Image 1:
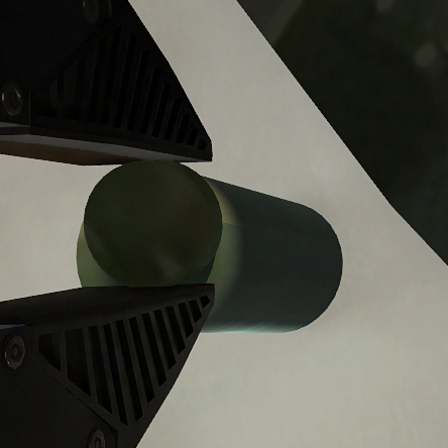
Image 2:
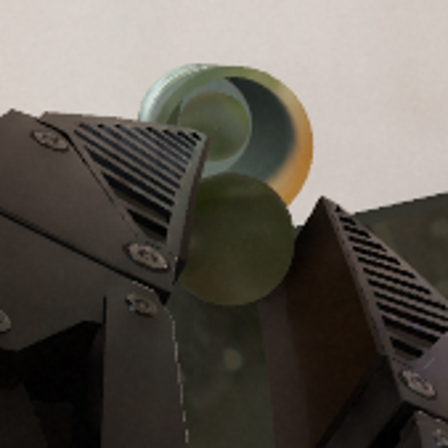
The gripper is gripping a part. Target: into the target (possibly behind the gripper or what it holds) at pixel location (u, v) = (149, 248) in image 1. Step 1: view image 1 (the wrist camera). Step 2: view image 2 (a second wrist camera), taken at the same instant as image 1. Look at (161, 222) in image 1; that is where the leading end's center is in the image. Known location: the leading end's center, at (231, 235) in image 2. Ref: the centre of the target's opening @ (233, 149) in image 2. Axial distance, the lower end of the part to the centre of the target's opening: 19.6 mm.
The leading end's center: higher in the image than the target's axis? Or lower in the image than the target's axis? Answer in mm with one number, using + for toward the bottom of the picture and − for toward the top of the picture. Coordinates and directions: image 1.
-5.9

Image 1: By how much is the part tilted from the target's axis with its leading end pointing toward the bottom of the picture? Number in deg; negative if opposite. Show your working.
Leading end at (161, 222)
10 mm back along its center line: (138, 228)
If it were straight, that would be at (131, 216)
The difference has a component of 10.5 px toward the bottom of the picture
At about 5.16 px/mm, that's 10.5 / 5.16 = 2.0 mm
Its rear end leans asin(2.0 / 10) = 12° that way, so its leading end points toward the top of the picture
So: -12

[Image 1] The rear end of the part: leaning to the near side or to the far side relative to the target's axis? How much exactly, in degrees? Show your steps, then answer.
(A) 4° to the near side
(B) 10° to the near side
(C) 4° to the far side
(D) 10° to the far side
Leading end at (161, 222)
10 mm back along its center line: (138, 228)
If it were straight, that would be at (131, 216)
The difference has a component of 8.0 px to the near side
At about 4.56 px/mm, that's 8.0 / 4.56 = 1.8 mm
Its rear end leans asin(1.8 / 10) = 10° that way, so its leading end points to the far side
So: B

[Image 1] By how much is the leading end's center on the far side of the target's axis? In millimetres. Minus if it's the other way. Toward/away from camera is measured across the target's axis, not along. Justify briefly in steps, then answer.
Image 1: leading end at (161, 222), target at (149, 248)
Image 2: leading end at (231, 235), target at (233, 149)
Let g be the gap along the axis, d the offset away from image 1's camera, and s the offset downward in image 1
s ≈ -5.9 mm
In image 1 it looks -1.3 mm out along the axis: 0.55 g + 0.83 d + 0.02 s = -1.3
In image 2 it looks 14.7 mm across the axis (down is positive): -1.0 d - 0.03 s = 14.7
Solving: g = 19.8 mm, d = -14.5 mm
So: -14.5
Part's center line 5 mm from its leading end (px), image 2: (228, 241)
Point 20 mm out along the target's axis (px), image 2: (251, 161)
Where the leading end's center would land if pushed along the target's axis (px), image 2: (216, 214)
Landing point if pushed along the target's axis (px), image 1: (211, 231)

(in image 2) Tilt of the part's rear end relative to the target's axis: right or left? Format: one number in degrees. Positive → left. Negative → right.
16
